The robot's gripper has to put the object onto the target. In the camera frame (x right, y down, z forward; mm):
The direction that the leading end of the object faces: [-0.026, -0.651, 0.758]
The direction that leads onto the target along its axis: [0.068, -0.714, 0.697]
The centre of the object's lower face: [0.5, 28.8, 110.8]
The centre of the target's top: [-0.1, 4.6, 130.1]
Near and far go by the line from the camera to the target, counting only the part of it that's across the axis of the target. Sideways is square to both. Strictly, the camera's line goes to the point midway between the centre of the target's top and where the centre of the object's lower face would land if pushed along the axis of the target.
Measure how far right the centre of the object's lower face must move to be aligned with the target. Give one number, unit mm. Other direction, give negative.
-2.9
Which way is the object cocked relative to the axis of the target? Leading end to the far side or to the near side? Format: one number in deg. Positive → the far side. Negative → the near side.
5
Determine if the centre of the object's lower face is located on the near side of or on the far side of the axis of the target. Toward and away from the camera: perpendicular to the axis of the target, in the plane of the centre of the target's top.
Far side
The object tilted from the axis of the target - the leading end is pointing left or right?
Left
